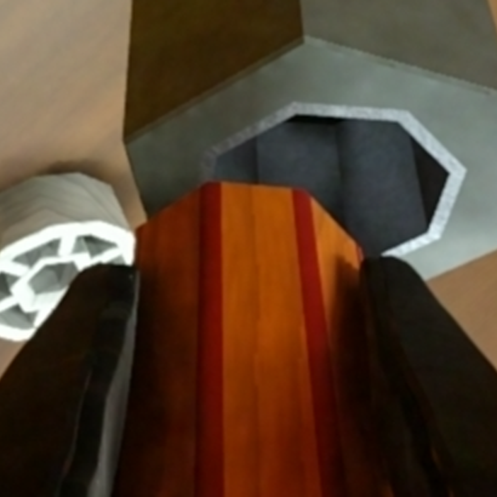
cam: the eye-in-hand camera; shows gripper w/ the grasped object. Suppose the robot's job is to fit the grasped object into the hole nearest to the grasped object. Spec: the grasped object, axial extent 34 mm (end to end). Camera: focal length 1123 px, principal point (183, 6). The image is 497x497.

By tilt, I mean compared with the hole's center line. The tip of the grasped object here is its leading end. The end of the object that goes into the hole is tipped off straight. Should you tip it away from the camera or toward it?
toward
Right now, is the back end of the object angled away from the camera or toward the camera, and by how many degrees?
Toward the camera, 13 degrees
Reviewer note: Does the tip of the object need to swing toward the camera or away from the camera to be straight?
The tip needs to swing 13° toward the camera.
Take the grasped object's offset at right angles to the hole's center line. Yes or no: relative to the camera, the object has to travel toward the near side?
Yes
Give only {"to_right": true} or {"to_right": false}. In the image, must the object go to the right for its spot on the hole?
{"to_right": true}
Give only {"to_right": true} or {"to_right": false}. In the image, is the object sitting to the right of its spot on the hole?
{"to_right": false}
